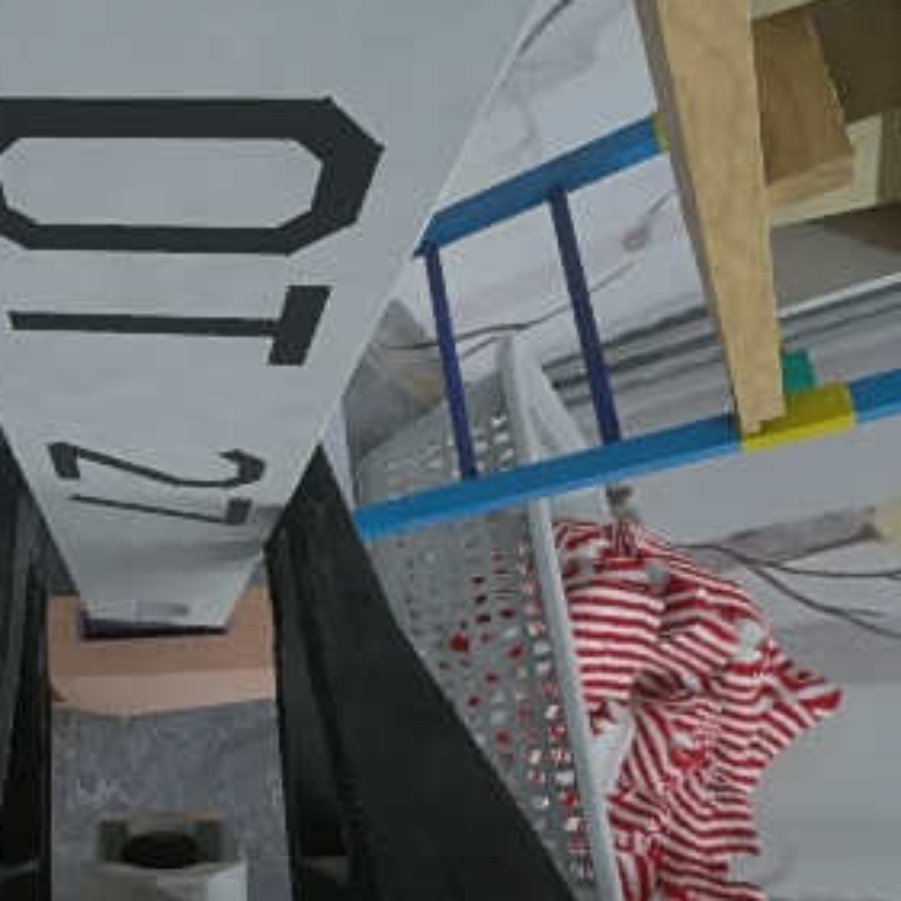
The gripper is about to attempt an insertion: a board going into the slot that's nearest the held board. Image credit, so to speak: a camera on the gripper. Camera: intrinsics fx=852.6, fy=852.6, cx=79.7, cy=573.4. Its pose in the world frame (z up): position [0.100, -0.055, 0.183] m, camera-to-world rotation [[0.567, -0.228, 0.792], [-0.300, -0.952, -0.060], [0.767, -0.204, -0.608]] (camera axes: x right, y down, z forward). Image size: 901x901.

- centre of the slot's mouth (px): (152, 622)
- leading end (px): (157, 612)
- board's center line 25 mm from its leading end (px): (157, 594)
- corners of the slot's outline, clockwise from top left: (82, 610), (222, 602), (224, 634), (83, 641)
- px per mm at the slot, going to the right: 3.7

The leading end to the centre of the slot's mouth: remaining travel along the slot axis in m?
Can't tell exactly when looking along the axis: about 0.0000 to 0.0220 m. A look from the side would help.
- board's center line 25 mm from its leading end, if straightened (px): (155, 586)

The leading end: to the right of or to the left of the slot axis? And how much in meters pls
0.0016 m right

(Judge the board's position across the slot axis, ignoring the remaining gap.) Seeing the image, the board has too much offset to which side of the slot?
The right

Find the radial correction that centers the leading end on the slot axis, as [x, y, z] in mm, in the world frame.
[-0.7, 0.6, -1.4]

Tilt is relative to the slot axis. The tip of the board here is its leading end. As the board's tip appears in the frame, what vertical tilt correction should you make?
Tip tilted down

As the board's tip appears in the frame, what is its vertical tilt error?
Tip tilted up

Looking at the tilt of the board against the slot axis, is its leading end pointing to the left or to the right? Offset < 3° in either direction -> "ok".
ok

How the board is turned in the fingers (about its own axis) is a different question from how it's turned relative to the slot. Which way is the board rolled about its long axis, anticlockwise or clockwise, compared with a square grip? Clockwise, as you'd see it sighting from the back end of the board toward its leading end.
clockwise

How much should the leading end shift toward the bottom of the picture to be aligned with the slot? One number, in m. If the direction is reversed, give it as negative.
-0.0002

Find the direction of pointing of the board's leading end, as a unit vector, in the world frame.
[0.77, -0.29, -0.57]

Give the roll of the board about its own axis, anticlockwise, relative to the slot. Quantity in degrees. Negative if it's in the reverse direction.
-7

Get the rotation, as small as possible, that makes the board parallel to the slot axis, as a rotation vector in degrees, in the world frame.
[-3, 0, -4]
